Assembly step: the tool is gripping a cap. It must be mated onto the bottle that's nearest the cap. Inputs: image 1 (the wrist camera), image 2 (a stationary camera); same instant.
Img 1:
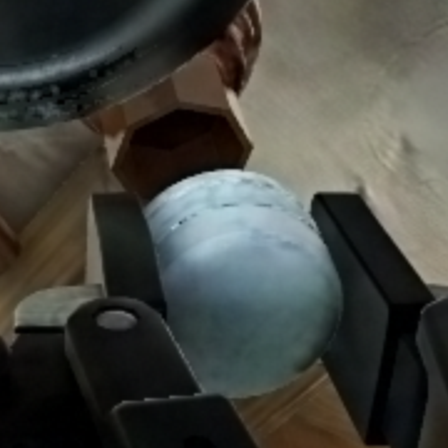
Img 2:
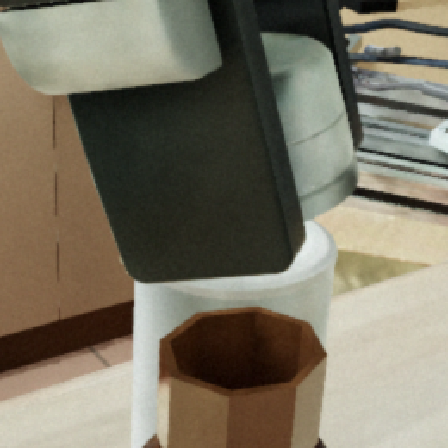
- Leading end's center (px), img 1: [220, 254]
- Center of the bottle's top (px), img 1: [181, 158]
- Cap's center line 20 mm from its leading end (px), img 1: [246, 324]
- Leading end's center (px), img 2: [255, 193]
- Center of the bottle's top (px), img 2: [244, 347]
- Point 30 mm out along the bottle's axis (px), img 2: [257, 163]
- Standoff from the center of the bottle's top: 25 mm
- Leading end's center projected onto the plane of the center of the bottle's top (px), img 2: [244, 340]
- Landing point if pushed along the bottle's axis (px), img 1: [192, 156]

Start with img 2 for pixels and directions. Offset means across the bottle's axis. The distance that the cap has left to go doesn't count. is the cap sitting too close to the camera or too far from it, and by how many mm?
too far from the camera, 2 mm

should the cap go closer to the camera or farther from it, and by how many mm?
closer to the camera, 2 mm

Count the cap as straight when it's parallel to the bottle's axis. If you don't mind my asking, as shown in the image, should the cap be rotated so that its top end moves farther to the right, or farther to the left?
Its top end should move 14° farther to the right.

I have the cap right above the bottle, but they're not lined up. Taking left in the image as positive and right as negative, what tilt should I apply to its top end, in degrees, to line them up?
-14°
